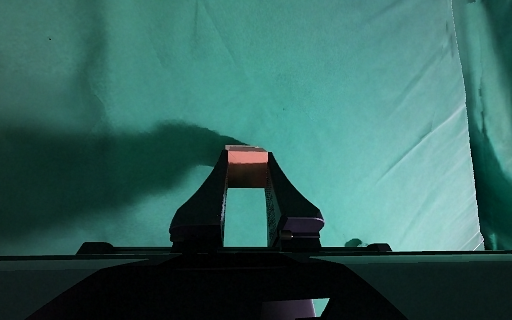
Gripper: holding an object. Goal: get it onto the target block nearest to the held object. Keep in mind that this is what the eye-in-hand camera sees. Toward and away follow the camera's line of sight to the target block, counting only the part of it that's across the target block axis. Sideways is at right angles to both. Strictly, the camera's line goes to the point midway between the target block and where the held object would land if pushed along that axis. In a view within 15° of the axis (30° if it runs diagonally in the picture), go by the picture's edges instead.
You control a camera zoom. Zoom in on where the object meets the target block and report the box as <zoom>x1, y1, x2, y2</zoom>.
<zoom>180, 120, 280, 220</zoom>
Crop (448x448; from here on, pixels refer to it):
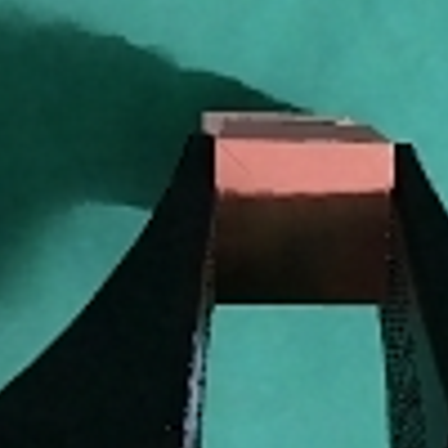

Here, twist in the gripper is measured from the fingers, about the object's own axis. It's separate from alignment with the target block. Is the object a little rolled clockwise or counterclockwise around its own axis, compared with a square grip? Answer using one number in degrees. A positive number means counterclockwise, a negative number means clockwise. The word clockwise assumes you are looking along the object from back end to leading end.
1

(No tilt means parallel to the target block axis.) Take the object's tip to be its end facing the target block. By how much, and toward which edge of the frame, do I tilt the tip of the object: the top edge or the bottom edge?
9° toward the bottom edge

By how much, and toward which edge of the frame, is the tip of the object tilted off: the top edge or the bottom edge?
9° toward the top edge

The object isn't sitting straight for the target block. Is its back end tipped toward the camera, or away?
Toward

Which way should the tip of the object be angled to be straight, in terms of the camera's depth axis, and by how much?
Toward the camera, 10°

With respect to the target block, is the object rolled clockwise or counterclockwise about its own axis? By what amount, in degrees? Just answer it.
Counterclockwise, 1°

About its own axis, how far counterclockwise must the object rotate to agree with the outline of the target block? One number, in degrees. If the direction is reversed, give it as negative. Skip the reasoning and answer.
-1
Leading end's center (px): (296, 190)
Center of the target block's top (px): (291, 187)
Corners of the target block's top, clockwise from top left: (222, 117), (360, 121), (353, 251), (219, 256)
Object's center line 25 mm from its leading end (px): (302, 218)
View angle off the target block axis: 17°
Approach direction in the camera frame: [-0.32, -0.14, 0.94]
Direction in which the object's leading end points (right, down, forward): [-0.10, -0.19, 0.98]

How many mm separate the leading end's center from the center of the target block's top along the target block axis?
Hard to tell from this far: roughly 0 to 15 mm. A closer look would help.
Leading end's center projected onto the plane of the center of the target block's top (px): (291, 187)
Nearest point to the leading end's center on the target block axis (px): (296, 190)
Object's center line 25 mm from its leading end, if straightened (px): (332, 211)
